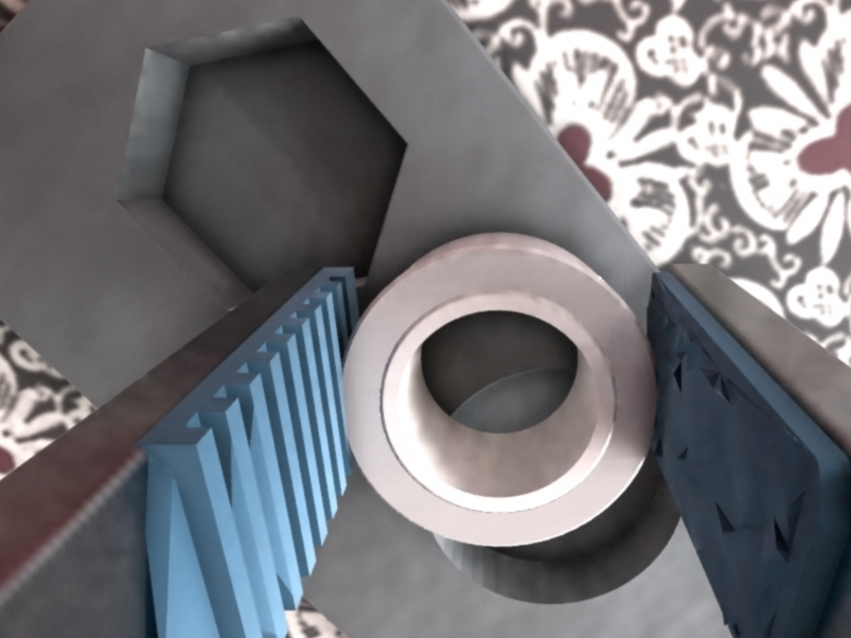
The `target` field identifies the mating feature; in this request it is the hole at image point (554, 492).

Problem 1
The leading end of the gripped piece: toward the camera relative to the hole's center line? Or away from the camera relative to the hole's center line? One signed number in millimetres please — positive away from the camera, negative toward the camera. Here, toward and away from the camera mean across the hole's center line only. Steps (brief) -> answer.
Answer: Leading end at (499, 360), hole at (554, 492)
Gap along the axis ≈ 0.5 mm
Pushed straight in, it lands at (499, 359)
Its miss has a component of 138.7 px toward the camera
Scale that way ≈ 5.76 px/mm
Offset = 138.7 / 5.76 = 24.1 mm
Answer: -24.1

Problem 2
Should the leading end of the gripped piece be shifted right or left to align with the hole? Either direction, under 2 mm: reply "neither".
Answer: right
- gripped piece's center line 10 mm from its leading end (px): (498, 383)
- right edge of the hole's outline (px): (685, 474)
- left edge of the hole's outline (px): (425, 509)
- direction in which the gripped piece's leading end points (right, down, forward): [0.02, -0.23, 0.97]
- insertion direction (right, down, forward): [0.00, -0.23, 0.97]
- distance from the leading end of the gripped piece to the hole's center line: 24.8 mm
